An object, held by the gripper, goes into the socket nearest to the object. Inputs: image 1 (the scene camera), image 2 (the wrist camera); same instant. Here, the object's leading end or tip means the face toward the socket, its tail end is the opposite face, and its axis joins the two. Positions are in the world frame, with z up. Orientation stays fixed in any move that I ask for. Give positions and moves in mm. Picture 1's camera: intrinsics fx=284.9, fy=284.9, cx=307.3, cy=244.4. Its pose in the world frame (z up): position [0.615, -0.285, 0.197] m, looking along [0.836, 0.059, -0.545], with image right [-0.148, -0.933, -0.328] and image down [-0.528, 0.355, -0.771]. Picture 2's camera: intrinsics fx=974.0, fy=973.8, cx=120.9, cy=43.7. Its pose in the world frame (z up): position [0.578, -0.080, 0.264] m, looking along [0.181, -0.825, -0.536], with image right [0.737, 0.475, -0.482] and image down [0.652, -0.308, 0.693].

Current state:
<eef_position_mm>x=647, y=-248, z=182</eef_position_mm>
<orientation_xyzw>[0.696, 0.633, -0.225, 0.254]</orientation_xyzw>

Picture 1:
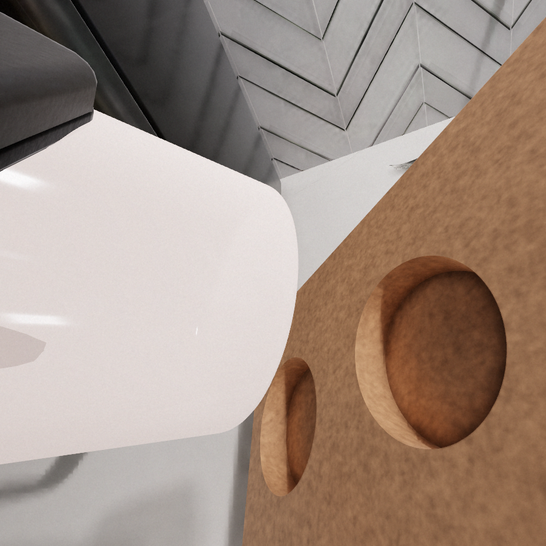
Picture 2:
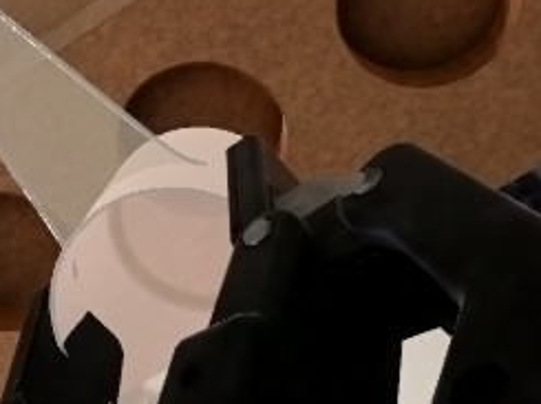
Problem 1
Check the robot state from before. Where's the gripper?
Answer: x=647, y=-248, z=182
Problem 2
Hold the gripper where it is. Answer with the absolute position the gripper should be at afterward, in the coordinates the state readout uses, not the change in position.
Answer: x=647, y=-248, z=182
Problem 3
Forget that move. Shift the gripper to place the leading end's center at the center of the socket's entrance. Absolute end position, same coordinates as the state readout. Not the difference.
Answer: x=649, y=-279, z=148
